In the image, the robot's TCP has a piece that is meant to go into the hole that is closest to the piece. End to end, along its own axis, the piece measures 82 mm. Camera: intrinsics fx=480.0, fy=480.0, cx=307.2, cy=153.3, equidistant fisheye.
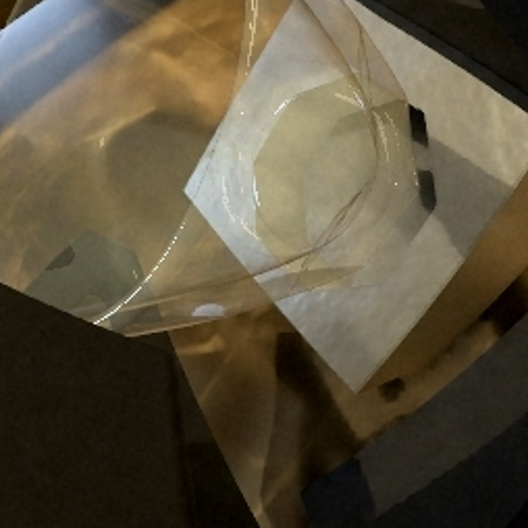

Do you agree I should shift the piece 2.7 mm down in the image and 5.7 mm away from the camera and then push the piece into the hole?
Not yet. Swing the piece's rear end 6 degrees away from the camera, pivoting on its leading end. Then make that move, and guide it straight in.
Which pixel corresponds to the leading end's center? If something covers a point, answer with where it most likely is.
[319, 167]
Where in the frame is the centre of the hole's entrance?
[332, 180]
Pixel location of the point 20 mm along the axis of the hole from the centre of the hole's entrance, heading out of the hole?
[293, 169]
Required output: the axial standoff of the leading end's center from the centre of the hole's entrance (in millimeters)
16.4 mm
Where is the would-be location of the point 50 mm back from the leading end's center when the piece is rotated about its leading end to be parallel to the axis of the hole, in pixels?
[179, 124]
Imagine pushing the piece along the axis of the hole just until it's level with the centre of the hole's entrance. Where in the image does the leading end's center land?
[349, 176]
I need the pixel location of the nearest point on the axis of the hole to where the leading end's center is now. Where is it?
[301, 171]
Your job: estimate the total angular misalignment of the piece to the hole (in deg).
6 degrees
